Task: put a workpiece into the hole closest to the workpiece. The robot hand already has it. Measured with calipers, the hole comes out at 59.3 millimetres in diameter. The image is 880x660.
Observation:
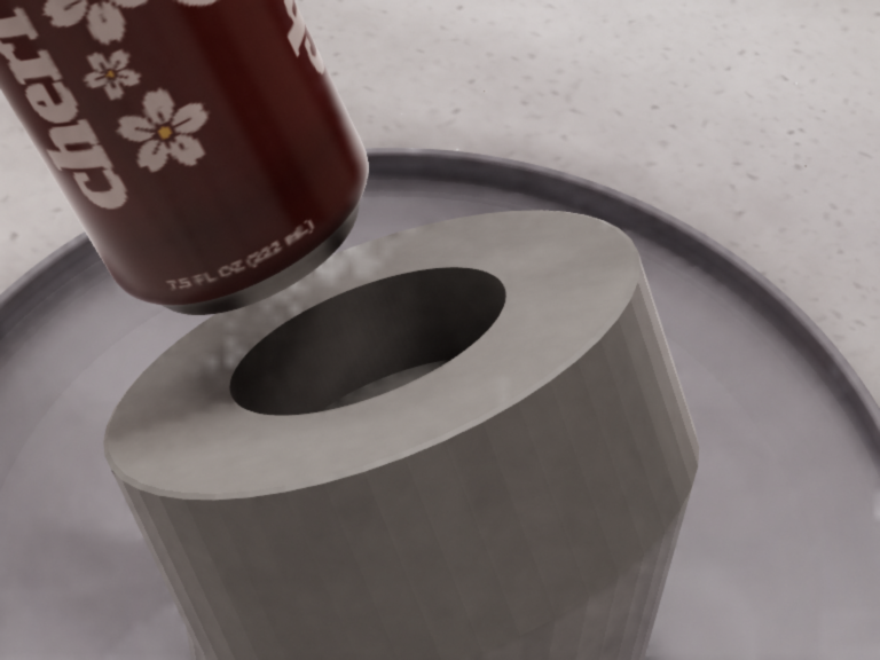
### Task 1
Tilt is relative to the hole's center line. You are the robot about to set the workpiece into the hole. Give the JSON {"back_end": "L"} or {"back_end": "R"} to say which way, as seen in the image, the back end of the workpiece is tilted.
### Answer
{"back_end": "L"}

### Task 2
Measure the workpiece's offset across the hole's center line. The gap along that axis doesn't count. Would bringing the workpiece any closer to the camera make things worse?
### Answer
No

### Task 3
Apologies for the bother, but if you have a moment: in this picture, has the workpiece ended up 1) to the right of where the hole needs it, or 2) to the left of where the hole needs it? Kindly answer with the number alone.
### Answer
2

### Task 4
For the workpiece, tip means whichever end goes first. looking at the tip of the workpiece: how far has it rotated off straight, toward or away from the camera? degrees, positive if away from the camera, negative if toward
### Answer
+9°
